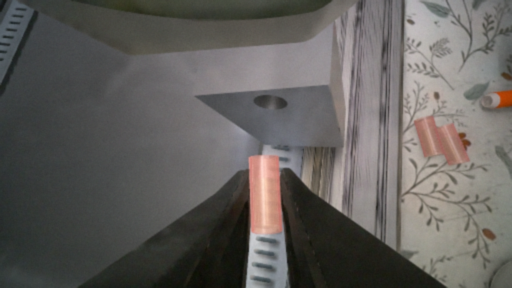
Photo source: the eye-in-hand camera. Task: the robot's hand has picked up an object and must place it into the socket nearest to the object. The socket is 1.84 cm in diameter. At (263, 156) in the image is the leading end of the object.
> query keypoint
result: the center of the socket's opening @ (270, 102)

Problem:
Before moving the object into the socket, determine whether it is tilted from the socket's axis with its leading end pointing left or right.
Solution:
Left
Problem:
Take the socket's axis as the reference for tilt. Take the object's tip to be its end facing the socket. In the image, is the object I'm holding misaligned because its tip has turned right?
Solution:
No
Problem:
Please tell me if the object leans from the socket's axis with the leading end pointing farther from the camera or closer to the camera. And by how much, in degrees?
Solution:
Closer, 3°
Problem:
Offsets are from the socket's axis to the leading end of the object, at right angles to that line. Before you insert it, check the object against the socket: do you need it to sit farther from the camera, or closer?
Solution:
Farther
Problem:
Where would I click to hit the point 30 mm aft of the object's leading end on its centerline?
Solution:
(266, 219)
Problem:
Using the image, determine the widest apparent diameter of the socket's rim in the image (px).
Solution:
34 px
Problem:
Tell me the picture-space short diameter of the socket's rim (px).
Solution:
14 px
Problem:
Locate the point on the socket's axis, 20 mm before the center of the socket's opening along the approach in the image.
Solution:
(265, 138)
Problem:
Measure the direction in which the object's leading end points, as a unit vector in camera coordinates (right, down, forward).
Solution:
[-0.03, -0.98, 0.17]
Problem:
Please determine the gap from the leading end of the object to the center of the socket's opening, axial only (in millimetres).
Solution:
30 mm
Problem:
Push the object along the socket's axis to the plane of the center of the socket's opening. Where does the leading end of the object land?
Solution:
(270, 101)
